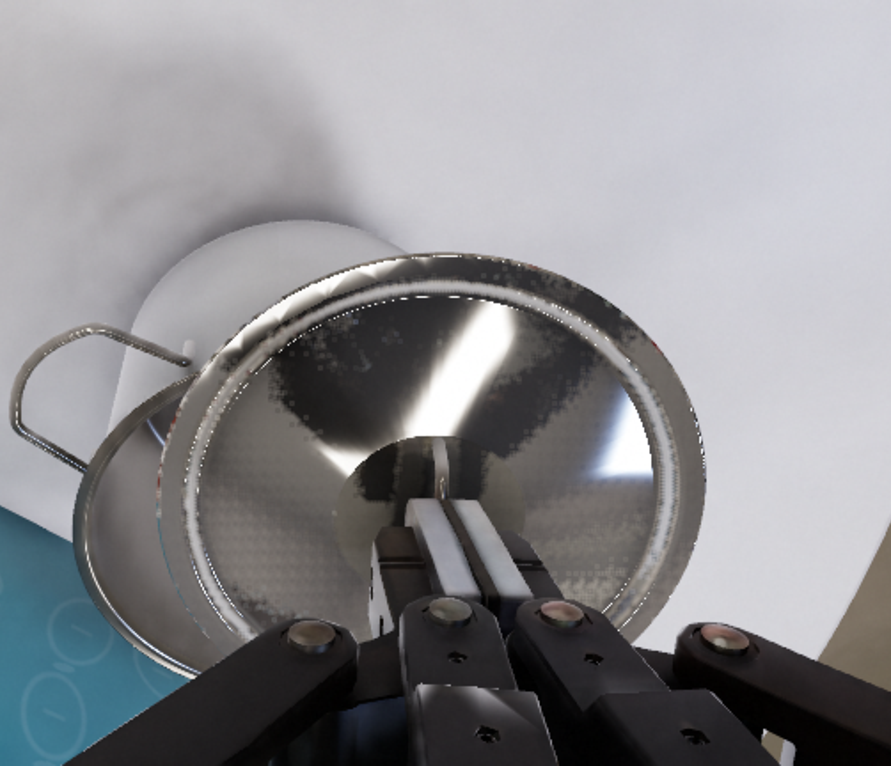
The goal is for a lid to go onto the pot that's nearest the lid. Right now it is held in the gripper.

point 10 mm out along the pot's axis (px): [309, 583]
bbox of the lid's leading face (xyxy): [193, 284, 664, 691]
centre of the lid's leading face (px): [426, 507]
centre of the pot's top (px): [307, 548]
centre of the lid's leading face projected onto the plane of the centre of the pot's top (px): [418, 470]
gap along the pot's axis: 11.1 mm
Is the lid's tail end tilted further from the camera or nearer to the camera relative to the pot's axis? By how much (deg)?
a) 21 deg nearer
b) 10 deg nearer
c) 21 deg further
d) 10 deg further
b
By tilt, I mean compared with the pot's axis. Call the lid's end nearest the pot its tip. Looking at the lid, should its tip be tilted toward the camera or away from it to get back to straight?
toward
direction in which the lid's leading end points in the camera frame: [0.02, -0.39, 0.92]
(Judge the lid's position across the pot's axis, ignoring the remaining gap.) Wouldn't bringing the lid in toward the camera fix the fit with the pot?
No
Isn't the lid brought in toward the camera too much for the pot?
Yes
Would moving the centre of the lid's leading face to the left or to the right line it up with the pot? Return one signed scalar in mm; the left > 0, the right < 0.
24.2
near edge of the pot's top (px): [272, 350]
